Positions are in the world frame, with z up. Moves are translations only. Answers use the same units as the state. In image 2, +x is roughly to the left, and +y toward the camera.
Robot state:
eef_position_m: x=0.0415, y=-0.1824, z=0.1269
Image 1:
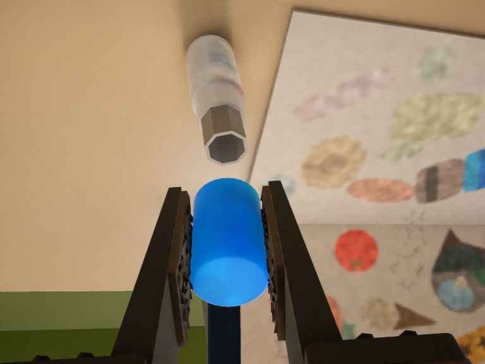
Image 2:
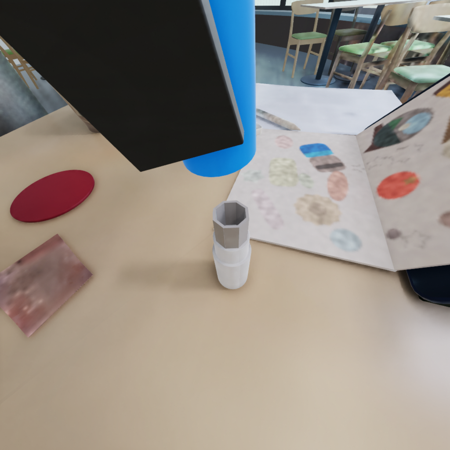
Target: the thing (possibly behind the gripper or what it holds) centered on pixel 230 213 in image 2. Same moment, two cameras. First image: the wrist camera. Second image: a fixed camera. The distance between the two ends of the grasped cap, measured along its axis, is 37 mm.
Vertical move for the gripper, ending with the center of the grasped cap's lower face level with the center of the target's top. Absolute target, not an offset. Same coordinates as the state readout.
x=0.0415, y=-0.1824, z=0.0920
